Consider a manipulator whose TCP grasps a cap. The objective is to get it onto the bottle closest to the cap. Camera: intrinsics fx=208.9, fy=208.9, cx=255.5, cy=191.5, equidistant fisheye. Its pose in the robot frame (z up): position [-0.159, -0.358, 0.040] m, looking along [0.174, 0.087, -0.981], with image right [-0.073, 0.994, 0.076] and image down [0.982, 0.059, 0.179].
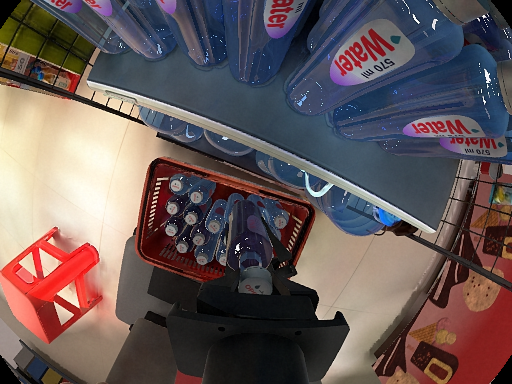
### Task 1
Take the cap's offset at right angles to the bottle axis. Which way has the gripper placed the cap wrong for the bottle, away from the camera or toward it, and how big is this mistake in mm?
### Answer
Toward the camera, 2.6 mm.

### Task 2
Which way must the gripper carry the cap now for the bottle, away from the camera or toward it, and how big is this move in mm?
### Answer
Away from the camera, 2.6 mm.

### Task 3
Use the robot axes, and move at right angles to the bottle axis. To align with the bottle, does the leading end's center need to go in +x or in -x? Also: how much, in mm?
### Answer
3.1 mm +x

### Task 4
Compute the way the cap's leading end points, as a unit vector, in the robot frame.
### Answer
[0.01, 0.09, -1.00]
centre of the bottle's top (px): (250, 267)
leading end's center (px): (255, 279)
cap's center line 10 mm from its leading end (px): (255, 284)
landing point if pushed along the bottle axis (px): (253, 264)
